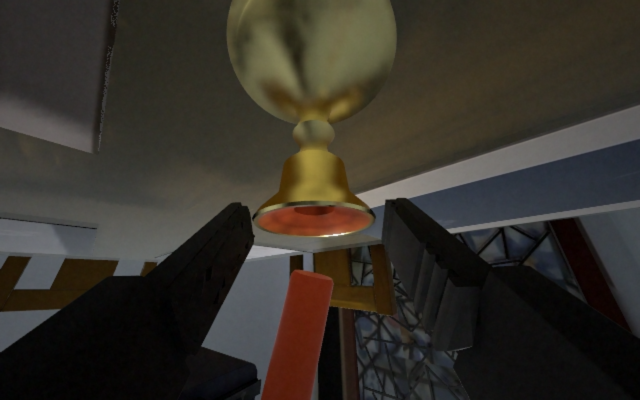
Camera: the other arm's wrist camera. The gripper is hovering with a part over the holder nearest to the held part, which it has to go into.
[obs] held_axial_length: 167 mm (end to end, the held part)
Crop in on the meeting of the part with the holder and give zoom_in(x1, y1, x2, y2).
zoom_in(180, 100, 480, 400)
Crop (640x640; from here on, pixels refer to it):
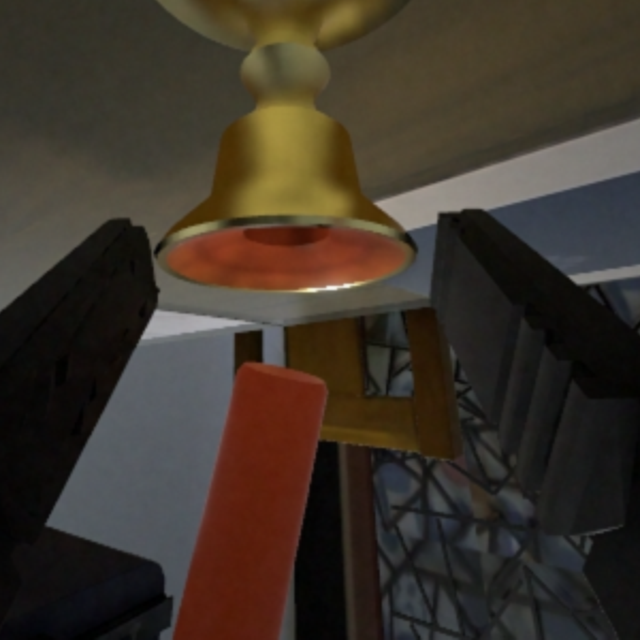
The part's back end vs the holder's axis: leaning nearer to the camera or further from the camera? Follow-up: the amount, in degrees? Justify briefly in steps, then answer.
If it were straight, the part would be seen about 88° from end-on
It's seen about 97° from end-on
Its back end leans 97 - 88 = 9° further from the camera, so its leading end points nearer to the camera
So: 9 degrees further
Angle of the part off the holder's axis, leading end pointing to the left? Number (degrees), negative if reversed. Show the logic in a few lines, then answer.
Leading end at (284, 372)
20 mm back along its center line: (244, 552)
If it were straight, that would be at (285, 568)
The difference has a component of 42.2 px to the left
At about 8.99 px/mm, that's 42.2 / 8.99 = 4.7 mm
Its back end leans asin(4.7 / 20) = 14° that way, so its leading end points to the right
So: -14
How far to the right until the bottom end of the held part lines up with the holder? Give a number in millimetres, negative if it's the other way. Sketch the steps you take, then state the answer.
Leading end at (284, 372), holder at (287, 267)
Gap along the axis ≈ 13.5 mm
Pushed straight in, it lands at (283, 267)
Its miss has a component of 3.9 px to the left
Scale that way ≈ 7.26 px/mm
Offset = 3.9 / 7.26 = 0.5 mm
So: 0.5
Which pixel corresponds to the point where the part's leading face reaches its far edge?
(285, 367)
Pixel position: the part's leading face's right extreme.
(329, 382)
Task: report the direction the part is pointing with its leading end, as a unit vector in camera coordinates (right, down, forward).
[0.22, -0.95, 0.24]
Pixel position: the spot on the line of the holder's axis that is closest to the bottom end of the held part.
(288, 372)
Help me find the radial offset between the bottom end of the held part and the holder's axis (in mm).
0.5
